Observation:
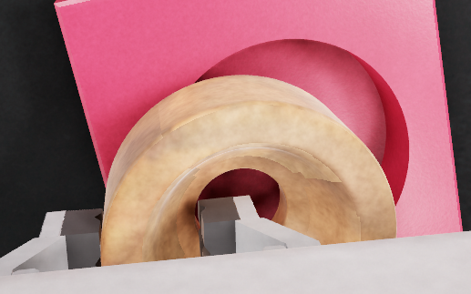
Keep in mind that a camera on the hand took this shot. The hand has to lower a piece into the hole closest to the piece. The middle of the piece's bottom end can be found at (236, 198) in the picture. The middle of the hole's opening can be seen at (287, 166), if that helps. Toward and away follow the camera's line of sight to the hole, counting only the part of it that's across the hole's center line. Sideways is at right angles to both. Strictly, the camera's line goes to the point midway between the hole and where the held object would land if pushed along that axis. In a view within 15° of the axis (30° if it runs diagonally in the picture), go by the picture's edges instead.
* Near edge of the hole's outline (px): (230, 55)
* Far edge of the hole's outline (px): (339, 264)
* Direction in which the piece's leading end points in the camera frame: [-0.16, -0.23, 0.96]
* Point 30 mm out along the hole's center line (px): (316, 207)
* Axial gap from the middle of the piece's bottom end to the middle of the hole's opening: 0.8 mm
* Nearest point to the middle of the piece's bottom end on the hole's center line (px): (288, 167)
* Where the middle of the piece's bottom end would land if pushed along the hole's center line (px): (235, 197)
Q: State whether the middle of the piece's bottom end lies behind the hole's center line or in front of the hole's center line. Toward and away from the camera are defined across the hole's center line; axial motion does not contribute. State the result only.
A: Behind
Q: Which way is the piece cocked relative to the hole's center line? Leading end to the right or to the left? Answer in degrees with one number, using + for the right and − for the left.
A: 1
